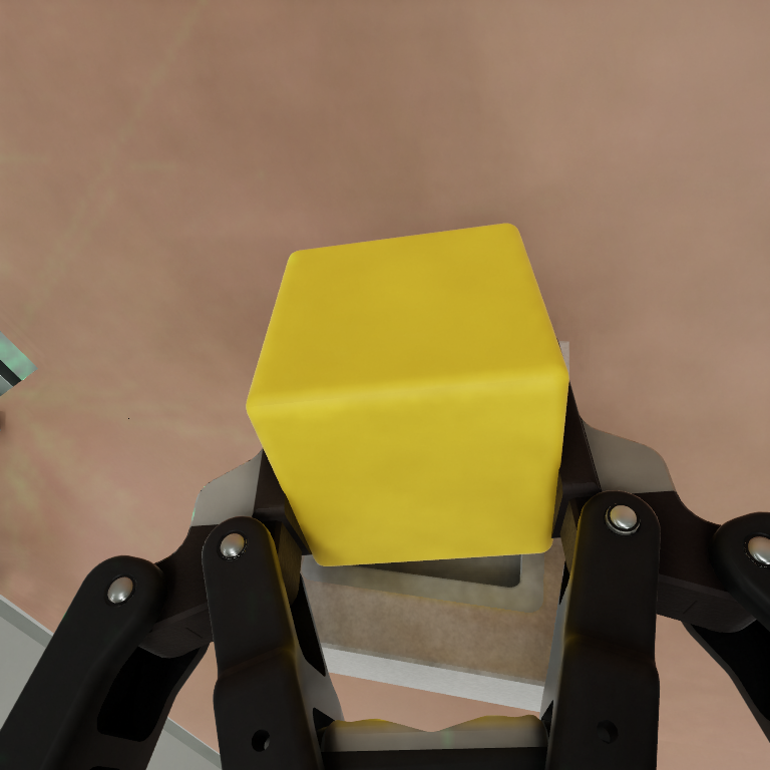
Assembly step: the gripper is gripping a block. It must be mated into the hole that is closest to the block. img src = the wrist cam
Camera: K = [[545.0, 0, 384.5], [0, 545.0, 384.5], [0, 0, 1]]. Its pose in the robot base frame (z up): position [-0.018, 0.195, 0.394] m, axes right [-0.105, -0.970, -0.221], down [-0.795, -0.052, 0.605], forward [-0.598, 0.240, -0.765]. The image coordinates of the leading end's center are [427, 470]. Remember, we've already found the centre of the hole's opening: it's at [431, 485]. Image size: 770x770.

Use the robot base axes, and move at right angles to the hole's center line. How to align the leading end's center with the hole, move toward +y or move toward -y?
+y

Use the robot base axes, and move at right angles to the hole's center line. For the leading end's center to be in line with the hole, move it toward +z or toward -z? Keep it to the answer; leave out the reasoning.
-z

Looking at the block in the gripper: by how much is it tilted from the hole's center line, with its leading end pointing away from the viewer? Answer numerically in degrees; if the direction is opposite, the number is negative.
-8

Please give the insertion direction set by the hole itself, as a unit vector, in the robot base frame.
[-0.97, 0.00, -0.24]

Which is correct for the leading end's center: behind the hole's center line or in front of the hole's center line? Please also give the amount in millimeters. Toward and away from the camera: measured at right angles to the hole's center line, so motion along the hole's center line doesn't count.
In front, 8.8 mm

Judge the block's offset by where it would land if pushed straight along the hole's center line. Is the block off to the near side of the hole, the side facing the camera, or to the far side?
near

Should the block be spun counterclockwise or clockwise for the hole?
Clockwise
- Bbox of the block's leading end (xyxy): [316, 390, 552, 570]
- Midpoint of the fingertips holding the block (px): [415, 365]
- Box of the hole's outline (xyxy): [322, 406, 528, 589]
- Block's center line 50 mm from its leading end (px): [399, 299]
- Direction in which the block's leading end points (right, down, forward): [0.15, 0.73, 0.67]
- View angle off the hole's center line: 29°
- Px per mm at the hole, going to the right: 3.5
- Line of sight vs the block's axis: 39°
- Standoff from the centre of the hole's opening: 23.7 mm
